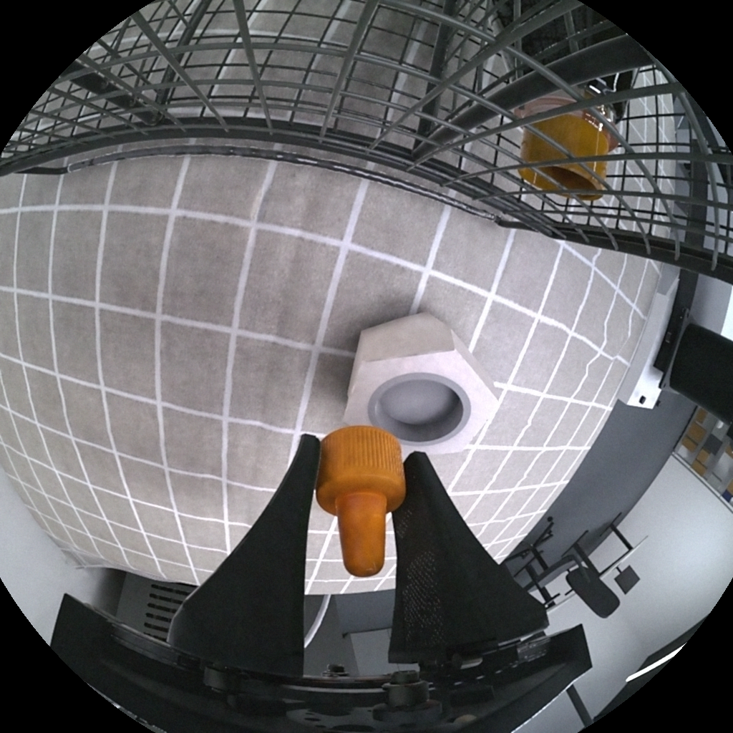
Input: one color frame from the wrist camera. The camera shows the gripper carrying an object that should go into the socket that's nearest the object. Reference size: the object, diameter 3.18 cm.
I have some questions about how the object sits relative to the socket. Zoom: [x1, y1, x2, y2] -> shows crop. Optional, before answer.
[230, 350, 520, 640]
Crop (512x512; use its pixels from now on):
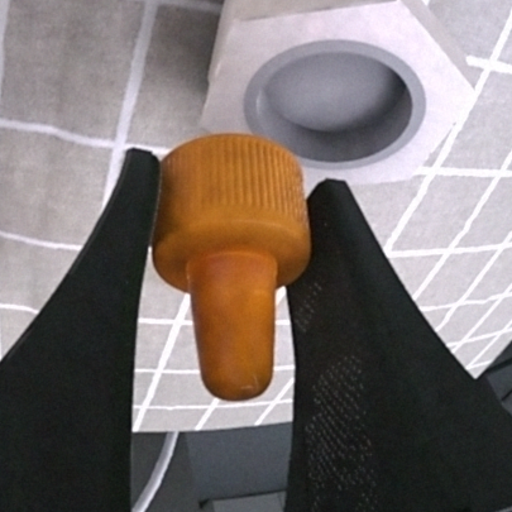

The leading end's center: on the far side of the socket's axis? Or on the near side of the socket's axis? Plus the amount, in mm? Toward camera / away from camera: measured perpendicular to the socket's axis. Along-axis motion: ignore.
Far side, 0.5 mm

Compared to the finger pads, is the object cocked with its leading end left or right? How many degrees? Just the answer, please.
Left, 1°

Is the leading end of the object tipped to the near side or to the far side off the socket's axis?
Far side

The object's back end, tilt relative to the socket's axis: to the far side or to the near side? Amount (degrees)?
Near side, 5°

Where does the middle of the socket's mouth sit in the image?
(334, 112)

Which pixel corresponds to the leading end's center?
(227, 185)

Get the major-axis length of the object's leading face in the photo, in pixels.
152 px

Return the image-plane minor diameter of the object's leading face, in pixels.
98 px

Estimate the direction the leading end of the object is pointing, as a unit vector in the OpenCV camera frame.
[-0.06, -0.52, 0.85]

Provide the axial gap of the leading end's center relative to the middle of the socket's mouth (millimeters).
24.2 mm

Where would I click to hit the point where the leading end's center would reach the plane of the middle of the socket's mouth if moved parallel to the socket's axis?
(243, 105)

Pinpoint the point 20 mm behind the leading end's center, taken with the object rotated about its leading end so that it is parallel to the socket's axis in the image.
(211, 269)

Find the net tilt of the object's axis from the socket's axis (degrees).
12°
